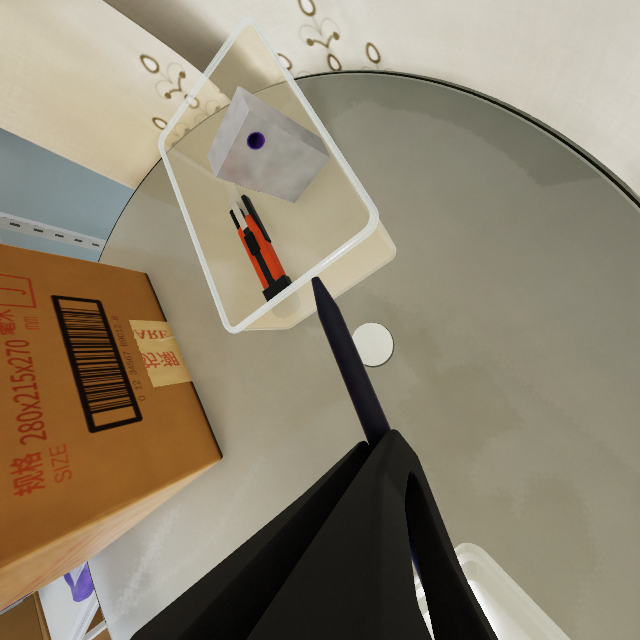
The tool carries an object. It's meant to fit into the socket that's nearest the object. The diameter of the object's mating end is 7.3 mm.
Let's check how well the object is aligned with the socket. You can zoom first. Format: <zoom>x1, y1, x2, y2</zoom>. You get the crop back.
<zoom>150, 80, 450, 380</zoom>
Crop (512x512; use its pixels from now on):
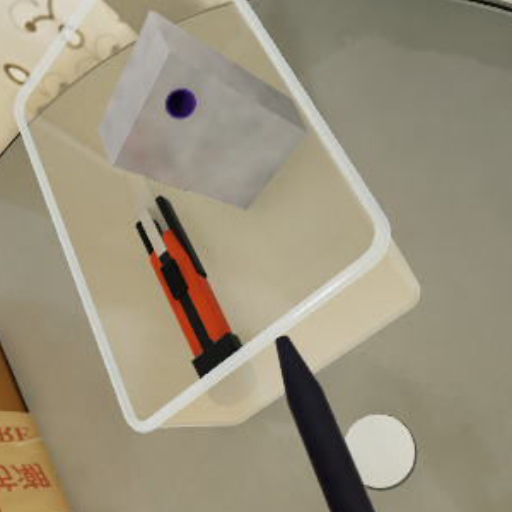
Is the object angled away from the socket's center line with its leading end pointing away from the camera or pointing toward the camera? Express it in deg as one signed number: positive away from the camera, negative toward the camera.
5
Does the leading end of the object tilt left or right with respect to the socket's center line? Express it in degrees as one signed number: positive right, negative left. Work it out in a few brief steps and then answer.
Leading end at [280, 336]
30 mm back along its center line: [321, 435]
If it were straight, that would be at [323, 437]
The difference has a component of 1.4 px left
At about 3.99 px/mm, that's 1.4 / 3.99 = 0.4 mm
Its rear end leans asin(0.4 / 30) = 1° that way, so its leading end points right
Answer: 1
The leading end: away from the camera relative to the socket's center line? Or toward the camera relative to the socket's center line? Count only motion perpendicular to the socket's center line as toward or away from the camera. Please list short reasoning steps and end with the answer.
Leading end at [280, 336], socket at [180, 104]
Gap along the axis ≈ 90.3 mm
Pushed straight in, it lands at [178, 97]
Its miss has a component of 6.7 px toward the camera
Scale that way ≈ 2.93 px/mm
Offset = 6.7 / 2.93 = 2.3 mm
Answer: toward
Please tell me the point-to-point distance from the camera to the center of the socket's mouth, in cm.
18.3 cm
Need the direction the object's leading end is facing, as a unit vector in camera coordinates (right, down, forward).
[-0.35, -0.88, 0.34]
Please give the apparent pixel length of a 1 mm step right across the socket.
3.1
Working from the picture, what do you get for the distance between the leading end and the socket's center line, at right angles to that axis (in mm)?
2.3
